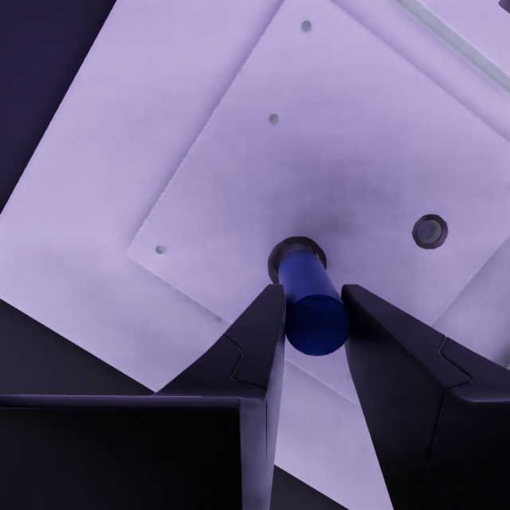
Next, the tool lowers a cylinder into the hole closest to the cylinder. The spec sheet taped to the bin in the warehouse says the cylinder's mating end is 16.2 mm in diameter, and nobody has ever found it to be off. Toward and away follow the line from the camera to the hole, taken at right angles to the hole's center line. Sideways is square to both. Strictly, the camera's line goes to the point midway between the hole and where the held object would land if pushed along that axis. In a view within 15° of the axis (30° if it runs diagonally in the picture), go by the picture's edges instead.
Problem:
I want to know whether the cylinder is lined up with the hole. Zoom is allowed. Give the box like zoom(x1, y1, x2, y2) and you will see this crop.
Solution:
zoom(240, 200, 360, 320)
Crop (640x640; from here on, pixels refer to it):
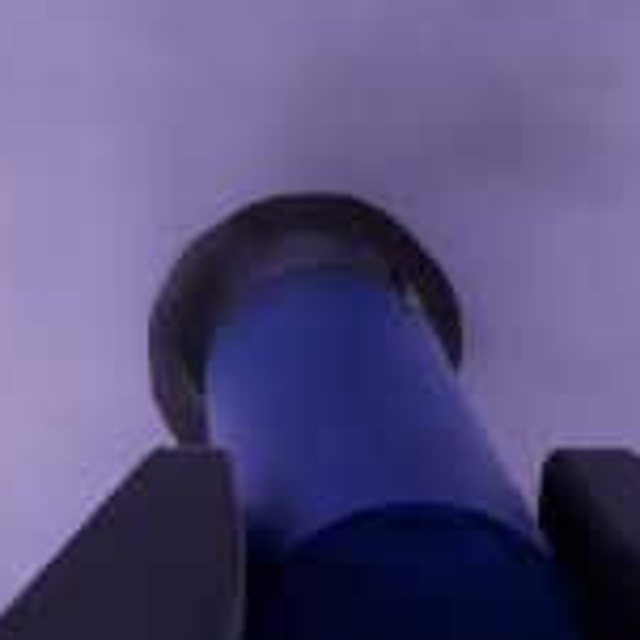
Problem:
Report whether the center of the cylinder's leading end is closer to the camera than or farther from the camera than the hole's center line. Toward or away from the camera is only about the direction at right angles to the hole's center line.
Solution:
Farther
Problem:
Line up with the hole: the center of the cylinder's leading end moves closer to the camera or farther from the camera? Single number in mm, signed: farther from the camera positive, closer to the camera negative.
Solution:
-2
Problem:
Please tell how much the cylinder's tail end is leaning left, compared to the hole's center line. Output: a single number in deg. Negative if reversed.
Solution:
1
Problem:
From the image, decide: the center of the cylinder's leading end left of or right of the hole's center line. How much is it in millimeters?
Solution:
Right, 1 mm
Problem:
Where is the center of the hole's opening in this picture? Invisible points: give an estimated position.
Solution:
[304, 352]
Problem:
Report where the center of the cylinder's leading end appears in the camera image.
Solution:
[322, 377]
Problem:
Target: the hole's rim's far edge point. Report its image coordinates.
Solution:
[345, 463]
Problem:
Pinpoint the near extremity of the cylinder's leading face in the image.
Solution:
[283, 269]
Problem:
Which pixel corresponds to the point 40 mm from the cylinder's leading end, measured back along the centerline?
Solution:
[387, 590]
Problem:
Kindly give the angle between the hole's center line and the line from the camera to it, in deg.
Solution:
16 deg
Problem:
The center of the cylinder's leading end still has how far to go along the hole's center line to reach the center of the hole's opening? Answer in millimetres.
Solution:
2 mm
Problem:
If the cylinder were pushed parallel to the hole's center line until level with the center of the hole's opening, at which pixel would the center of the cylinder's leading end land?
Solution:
[319, 369]
